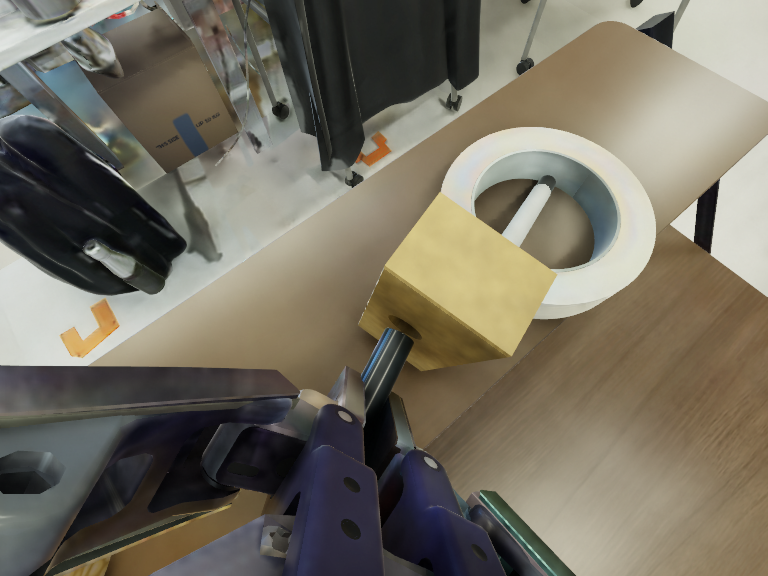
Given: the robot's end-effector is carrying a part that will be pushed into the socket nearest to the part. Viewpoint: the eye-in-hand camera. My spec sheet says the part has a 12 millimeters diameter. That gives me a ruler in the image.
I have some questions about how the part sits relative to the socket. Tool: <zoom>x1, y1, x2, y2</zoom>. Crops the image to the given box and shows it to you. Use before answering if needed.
<zoom>330, 270, 490, 430</zoom>
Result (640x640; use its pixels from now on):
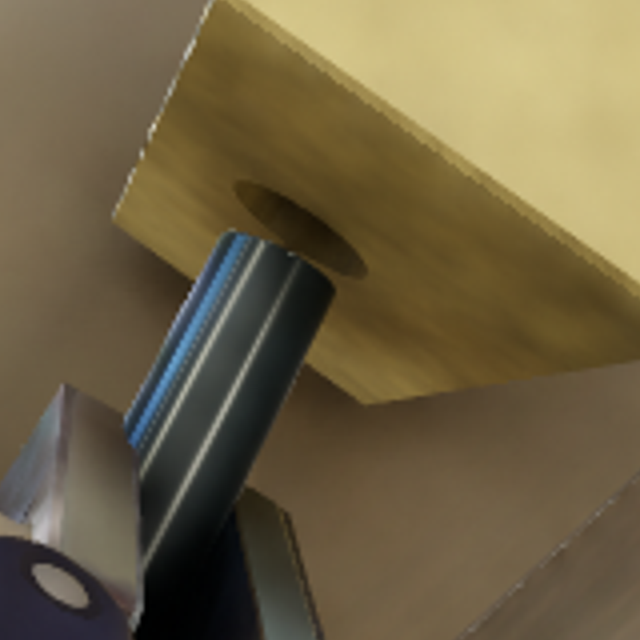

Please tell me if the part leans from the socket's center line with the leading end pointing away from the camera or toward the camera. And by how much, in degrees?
Away, 2 degrees

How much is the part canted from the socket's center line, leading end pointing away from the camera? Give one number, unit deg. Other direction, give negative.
2

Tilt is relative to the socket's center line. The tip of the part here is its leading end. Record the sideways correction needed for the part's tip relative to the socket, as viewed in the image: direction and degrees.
Right, 8°

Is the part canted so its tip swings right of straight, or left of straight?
Left
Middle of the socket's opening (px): (299, 230)
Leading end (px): (279, 262)
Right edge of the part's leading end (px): (336, 293)
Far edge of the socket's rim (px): (289, 245)
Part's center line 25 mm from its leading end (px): (153, 513)
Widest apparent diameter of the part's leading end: 130 px
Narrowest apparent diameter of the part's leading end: 32 px
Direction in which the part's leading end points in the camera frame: [0.45, -0.83, 0.34]
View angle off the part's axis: 76 degrees
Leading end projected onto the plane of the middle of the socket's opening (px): (301, 230)
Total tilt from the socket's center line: 8 degrees
